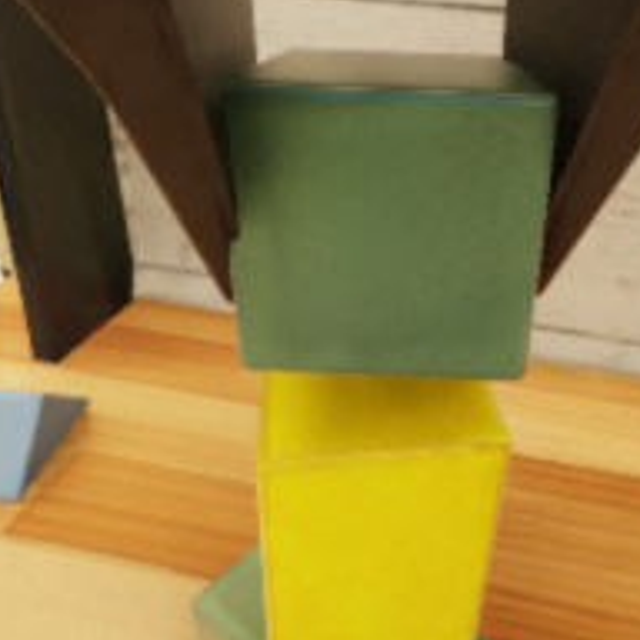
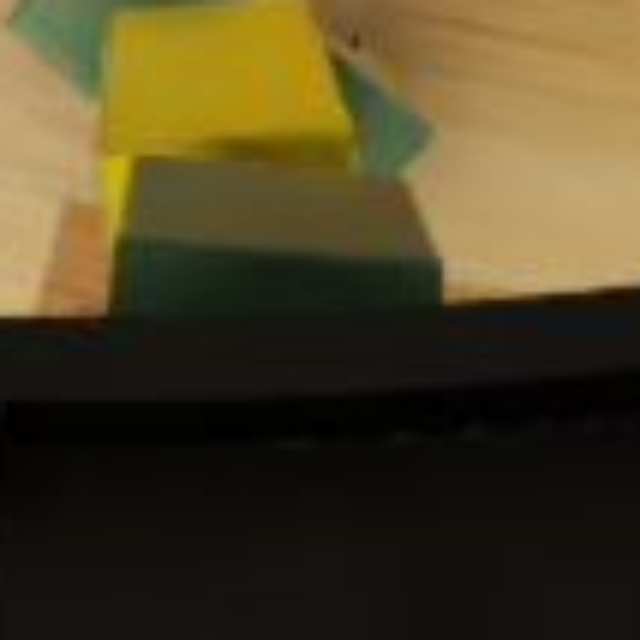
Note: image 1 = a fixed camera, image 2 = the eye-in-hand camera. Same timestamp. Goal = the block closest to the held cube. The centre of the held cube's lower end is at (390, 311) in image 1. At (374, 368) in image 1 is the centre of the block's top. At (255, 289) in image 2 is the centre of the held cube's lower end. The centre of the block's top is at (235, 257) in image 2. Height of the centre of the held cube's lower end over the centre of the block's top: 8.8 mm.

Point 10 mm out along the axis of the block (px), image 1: (377, 303)
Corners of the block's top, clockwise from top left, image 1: (263, 312), (456, 303), (515, 441), (255, 464)
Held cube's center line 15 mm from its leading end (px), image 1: (393, 194)
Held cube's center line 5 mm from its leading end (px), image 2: (257, 305)
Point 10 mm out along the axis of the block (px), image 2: (240, 294)
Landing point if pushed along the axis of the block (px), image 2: (251, 256)
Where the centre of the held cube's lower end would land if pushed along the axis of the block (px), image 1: (387, 368)

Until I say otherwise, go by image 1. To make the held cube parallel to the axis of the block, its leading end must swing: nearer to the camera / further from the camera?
Further

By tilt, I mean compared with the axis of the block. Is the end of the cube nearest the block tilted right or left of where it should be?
right

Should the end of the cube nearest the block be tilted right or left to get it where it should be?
left

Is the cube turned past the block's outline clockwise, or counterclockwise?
clockwise

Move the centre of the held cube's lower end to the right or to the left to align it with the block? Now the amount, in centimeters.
0.17 cm left

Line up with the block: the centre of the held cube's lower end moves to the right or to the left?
Left
